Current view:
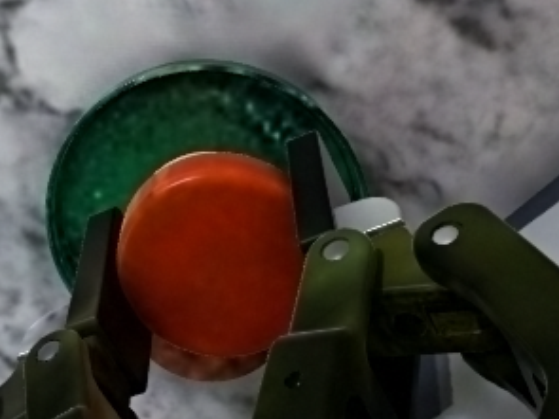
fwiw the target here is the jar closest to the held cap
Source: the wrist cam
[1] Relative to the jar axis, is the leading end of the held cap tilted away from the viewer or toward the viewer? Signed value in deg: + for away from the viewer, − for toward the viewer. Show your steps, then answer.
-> If it were straight, the held cap would be seen about 25° from end-on
It's seen about 31° from end-on
Its tail end leans 31 - 25 = 6° away from the viewer, so its leading end points toward the viewer
So: -6
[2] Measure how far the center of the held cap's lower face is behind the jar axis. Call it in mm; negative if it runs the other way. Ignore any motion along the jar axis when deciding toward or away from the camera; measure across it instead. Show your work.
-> Leading end at [221, 244], jar at [209, 305]
Gap along the axis ≈ 13.1 mm
Pushed straight on, it lands at [222, 219]
Its miss has a component of 85.8 px toward the viewer
Scale that way ≈ 4.03 px/mm
Offset = 85.8 / 4.03 = 21.3 mm
So: -21.3
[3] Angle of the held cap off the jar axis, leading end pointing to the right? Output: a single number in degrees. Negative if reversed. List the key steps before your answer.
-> Leading end at [221, 244]
10 mm back along its center line: [219, 270]
If it were straight, that would be at [220, 265]
The difference has a component of 0.7 px to the left
At about 4.96 px/mm, that's 0.7 / 4.96 = 0.1 mm
Its tail end leans asin(0.1 / 10) = 1° that way, so its leading end points to the right
So: 1
